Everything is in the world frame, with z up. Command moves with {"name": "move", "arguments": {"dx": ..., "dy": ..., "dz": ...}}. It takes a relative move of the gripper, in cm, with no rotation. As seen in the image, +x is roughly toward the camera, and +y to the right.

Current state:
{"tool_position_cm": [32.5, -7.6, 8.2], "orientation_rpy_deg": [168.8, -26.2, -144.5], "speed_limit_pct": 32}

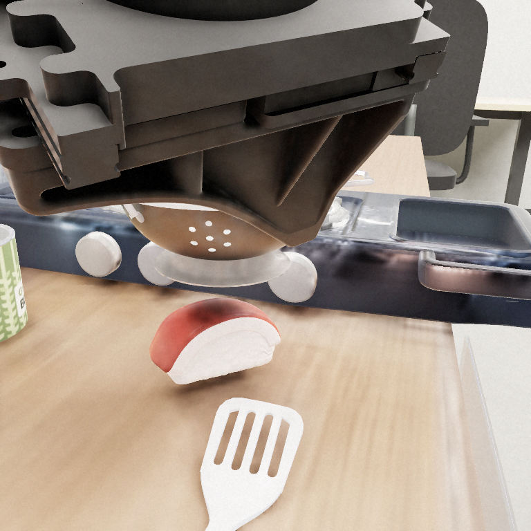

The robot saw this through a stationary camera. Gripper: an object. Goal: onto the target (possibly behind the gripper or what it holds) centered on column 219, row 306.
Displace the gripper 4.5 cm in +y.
{"name": "move", "arguments": {"dx": 0.0, "dy": 4.5, "dz": 0.0}}

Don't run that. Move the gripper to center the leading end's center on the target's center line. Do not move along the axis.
{"name": "move", "arguments": {"dx": 0.4, "dy": -0.2, "dz": 0.0}}
